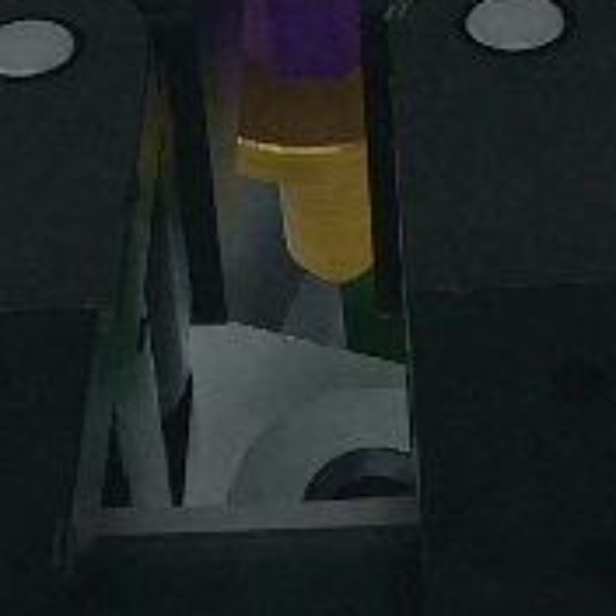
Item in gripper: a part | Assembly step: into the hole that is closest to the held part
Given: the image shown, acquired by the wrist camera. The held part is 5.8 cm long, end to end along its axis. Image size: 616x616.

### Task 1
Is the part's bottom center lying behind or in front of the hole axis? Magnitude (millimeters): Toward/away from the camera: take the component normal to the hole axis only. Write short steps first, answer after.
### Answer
Bottom at (339, 258), hole at (373, 507)
Gap along the axis ≈ 30.3 mm
Pushed straight in, it lands at (364, 468)
Its miss has a component of 39.5 px away from the viewer
Scale that way ≈ 9.7 px/mm
Offset = 39.5 / 9.7 = 4.1 mm
=> behind, 4.1 mm
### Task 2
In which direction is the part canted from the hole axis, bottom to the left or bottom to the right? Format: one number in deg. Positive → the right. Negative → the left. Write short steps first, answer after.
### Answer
Bottom at (339, 258)
20 mm back along its center line: (323, 92)
If it were straight, that would be at (320, 89)
The difference has a component of 2.5 px to the right
At about 13.83 px/mm, that's 2.5 / 13.83 = 0.2 mm
Its top leans asin(0.2 / 20) = 1° that way, so its bottom points to the left
=> -1
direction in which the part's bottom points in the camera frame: [0.09, 0.61, 0.78]
